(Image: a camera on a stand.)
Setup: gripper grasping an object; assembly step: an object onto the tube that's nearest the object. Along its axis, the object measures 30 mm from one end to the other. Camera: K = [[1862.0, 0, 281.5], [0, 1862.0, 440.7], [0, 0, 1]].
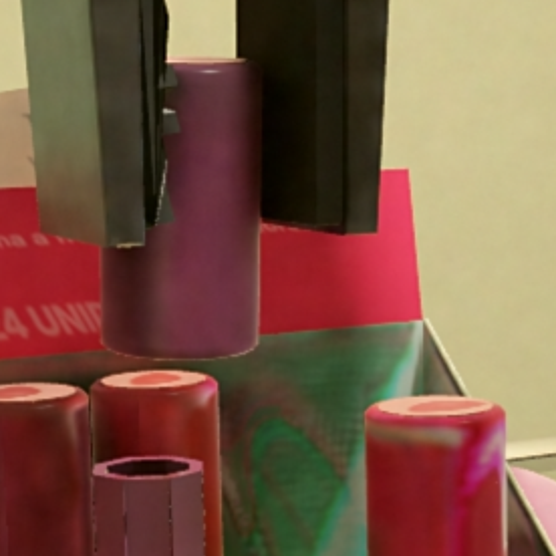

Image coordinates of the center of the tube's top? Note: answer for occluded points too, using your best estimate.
(148, 467)
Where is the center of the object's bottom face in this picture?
(179, 345)
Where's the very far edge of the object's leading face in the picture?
(178, 330)
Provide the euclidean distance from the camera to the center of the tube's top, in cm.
20.8 cm
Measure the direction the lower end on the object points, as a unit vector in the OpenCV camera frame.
[-0.02, 0.97, 0.25]
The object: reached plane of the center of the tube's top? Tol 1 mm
no
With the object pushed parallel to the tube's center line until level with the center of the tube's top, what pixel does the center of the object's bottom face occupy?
(183, 474)
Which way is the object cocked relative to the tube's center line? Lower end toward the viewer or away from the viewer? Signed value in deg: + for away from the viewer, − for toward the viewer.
4
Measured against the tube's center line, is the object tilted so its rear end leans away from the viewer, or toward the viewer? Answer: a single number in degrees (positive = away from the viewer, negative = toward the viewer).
-4
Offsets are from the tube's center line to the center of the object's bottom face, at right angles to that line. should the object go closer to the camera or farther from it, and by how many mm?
farther from the camera, 4.7 mm
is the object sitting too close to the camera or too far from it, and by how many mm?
too close to the camera, 4.7 mm
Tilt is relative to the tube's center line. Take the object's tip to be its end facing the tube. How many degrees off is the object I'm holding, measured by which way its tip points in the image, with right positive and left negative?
-2°
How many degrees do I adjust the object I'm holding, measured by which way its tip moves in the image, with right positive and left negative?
2°
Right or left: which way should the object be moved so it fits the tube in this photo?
left
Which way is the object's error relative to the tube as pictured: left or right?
Right
